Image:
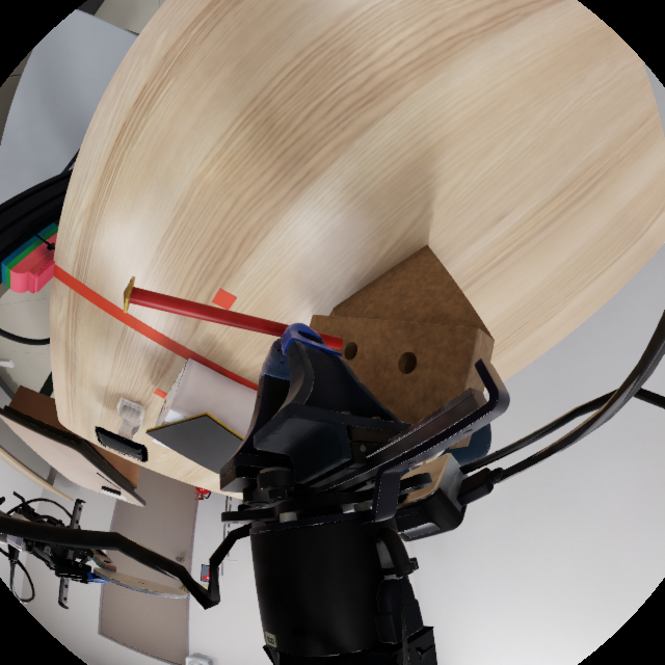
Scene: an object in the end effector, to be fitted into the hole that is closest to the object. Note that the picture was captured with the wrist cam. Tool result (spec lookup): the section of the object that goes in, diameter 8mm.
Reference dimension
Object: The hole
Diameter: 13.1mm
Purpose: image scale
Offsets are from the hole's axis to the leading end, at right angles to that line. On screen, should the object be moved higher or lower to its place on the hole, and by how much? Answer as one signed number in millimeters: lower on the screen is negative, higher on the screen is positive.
-2.7 mm
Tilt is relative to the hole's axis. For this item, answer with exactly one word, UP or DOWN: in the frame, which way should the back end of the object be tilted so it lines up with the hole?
UP
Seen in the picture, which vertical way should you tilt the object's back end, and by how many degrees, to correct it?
Up, 4.0°
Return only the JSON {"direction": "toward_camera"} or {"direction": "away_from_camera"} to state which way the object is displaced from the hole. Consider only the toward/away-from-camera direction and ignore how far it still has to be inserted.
{"direction": "toward_camera"}
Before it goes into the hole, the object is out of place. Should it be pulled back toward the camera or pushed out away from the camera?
Pushed out
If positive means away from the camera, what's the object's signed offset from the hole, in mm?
-2.1 mm
